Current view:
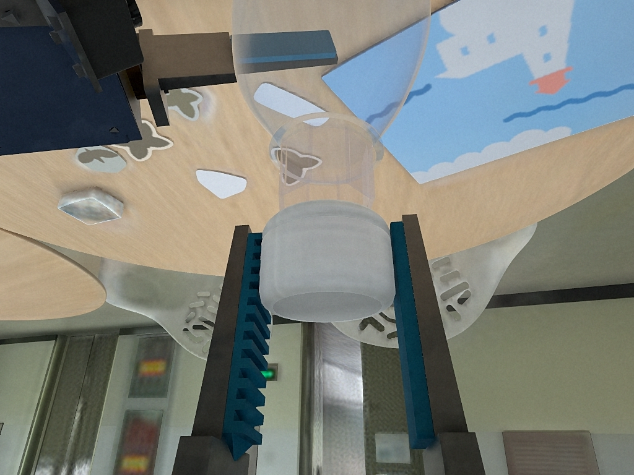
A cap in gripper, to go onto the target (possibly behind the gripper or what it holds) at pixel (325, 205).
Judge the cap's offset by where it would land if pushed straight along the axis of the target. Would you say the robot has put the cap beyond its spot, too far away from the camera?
No
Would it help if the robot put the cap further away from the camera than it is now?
Yes
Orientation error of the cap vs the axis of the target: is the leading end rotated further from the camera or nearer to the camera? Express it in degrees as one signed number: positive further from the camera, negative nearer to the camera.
1
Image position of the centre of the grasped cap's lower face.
(325, 227)
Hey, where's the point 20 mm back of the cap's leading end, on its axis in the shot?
(327, 301)
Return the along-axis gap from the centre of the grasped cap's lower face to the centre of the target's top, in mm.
7.8 mm
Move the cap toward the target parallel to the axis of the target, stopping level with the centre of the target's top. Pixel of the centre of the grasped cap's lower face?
(325, 202)
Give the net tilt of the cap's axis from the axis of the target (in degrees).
1 degree
